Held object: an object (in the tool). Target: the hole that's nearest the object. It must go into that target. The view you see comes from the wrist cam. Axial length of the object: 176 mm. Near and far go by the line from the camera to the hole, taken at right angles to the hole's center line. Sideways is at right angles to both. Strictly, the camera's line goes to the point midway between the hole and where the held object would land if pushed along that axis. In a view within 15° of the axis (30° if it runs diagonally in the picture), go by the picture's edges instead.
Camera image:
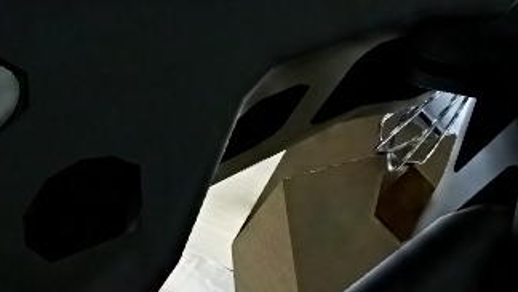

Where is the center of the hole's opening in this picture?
[407, 202]

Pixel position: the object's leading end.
[388, 154]

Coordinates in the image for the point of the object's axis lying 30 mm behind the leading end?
[433, 109]

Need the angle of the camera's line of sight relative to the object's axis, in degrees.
33°

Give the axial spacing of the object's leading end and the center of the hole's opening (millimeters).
5 mm

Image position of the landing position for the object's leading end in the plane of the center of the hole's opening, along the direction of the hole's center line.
[381, 161]

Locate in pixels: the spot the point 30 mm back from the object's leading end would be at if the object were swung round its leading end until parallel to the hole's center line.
[433, 106]

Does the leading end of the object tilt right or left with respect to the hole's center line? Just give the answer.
Left

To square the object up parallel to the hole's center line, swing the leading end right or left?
Right

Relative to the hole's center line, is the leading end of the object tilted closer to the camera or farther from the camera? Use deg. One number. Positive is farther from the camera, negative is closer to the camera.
+1

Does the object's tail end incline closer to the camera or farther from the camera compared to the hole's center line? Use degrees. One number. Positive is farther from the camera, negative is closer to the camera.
-1

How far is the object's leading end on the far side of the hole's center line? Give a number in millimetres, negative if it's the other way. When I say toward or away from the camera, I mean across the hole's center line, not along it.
+1

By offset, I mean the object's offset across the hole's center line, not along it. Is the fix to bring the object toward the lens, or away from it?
Toward the lens, 1 mm.
